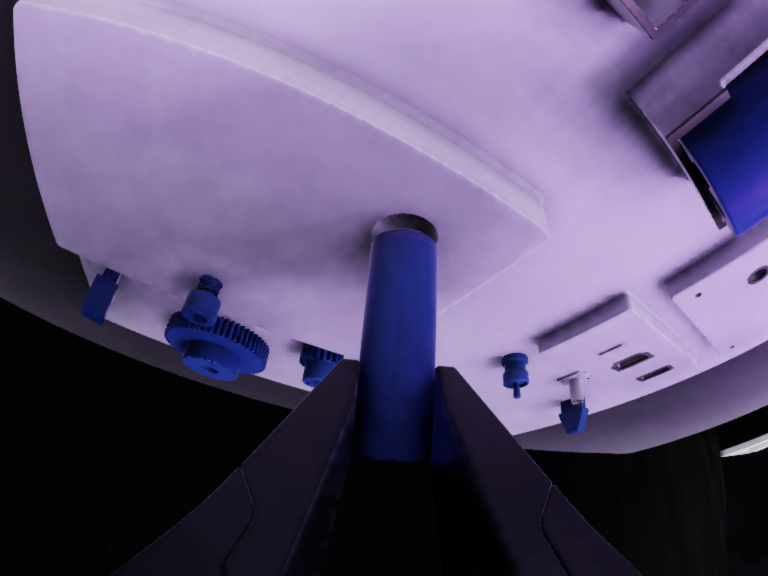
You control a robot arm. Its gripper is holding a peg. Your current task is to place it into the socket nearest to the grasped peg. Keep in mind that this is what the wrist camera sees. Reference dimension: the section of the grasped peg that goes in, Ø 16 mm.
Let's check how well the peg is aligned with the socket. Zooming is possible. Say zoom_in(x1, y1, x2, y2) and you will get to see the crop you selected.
zoom_in(220, 140, 620, 540)
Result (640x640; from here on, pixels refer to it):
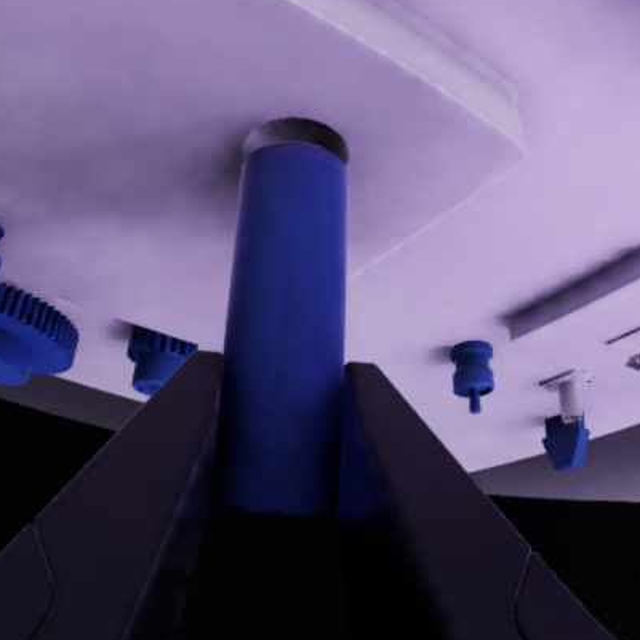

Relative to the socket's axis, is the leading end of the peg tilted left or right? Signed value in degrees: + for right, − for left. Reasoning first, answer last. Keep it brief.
Leading end at (294, 170)
30 mm back along its center line: (282, 364)
If it were straight, that would be at (280, 353)
The difference has a component of 2.4 px right
At about 7.84 px/mm, that's 2.4 / 7.84 = 0.3 mm
Its back end leans asin(0.3 / 30) = 1° that way, so its leading end points left
Answer: -1

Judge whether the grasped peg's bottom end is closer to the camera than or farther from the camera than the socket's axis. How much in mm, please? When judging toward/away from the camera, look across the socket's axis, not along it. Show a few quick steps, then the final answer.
Leading end at (294, 170), socket at (295, 155)
Gap along the axis ≈ 5.1 mm
Pushed straight in, it lands at (296, 145)
Its miss has a component of 10.1 px closer to the camera
Scale that way ≈ 4.25 px/mm
Offset = 10.1 / 4.25 = 2.4 mm
Answer: 2.4 mm closer

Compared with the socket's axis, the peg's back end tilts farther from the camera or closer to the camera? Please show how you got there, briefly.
If it were straight, the peg would be seen about 49° from end-on
It's seen about 57° from end-on
Its back end leans 57 - 49 = 8° farther from the camera, so its leading end points closer to the camera
Answer: farther

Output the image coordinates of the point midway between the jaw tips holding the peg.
(292, 373)

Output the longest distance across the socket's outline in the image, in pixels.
104

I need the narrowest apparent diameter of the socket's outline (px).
70

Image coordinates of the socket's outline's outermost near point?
(298, 118)

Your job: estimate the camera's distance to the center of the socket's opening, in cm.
9.4 cm

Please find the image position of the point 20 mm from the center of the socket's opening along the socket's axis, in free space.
(287, 261)

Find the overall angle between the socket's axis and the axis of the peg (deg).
8
